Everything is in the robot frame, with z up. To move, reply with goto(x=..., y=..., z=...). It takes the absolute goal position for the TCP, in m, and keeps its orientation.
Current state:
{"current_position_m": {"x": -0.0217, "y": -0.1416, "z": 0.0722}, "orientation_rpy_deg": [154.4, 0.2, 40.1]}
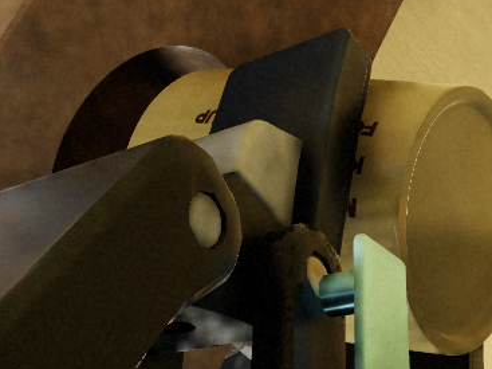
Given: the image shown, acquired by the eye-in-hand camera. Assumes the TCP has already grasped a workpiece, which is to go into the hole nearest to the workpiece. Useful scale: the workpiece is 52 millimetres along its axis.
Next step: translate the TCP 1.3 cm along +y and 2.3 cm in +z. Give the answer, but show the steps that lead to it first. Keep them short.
Now at {"x": -0.0217, "y": -0.1416, "z": 0.0722}
Move by {"x": 0.0000, "y": 0.0130, "z": 0.0230}
x: -0.0217 + 0.0000 = -0.0217
y: -0.1416 + 0.0130 = -0.1286
z: 0.0722 + 0.0230 = 0.0952
=> goto(x=-0.0217, y=-0.1286, z=0.0952)
